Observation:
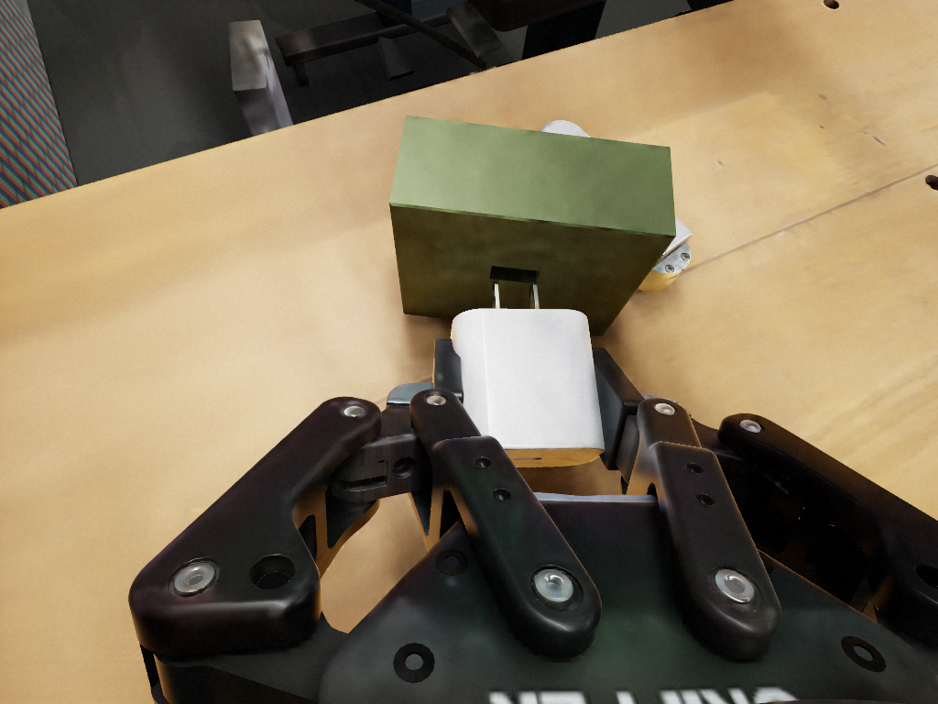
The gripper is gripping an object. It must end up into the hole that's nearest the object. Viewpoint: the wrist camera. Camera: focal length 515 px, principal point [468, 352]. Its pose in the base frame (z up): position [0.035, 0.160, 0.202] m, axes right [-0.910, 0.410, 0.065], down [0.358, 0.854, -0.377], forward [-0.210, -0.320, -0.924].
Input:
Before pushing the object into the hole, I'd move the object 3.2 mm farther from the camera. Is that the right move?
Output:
No. Tilt the object's back end 7.5 degrees left, pivoting on its leading end. Then make that move, and slide it straight in.
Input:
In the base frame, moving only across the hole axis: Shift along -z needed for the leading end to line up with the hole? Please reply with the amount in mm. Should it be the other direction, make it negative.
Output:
3.2
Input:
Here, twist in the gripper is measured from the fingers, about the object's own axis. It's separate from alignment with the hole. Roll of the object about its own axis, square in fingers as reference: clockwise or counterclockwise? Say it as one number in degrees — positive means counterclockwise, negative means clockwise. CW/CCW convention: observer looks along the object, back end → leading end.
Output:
1.5
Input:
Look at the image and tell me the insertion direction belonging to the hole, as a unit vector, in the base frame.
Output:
[-0.50, -0.87, 0.00]
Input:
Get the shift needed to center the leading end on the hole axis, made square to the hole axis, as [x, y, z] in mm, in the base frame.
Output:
[-0.3, 0.2, -3.2]
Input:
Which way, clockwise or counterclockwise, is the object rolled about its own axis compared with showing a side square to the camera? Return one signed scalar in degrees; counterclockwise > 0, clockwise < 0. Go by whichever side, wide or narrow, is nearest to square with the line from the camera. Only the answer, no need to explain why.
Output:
-11.7
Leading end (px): [513, 284]
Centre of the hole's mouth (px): [514, 275]
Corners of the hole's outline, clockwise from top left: [491, 265], [540, 271], [535, 284], [489, 278]
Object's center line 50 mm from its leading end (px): [525, 432]
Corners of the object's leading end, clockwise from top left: [493, 279], [536, 279], [533, 288], [491, 288]
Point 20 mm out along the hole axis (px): [510, 328]
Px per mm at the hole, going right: 2.9
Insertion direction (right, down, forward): [0.10, -0.92, 0.38]
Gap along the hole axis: 5.4 mm
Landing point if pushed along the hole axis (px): [514, 270]
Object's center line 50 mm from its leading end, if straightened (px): [503, 431]
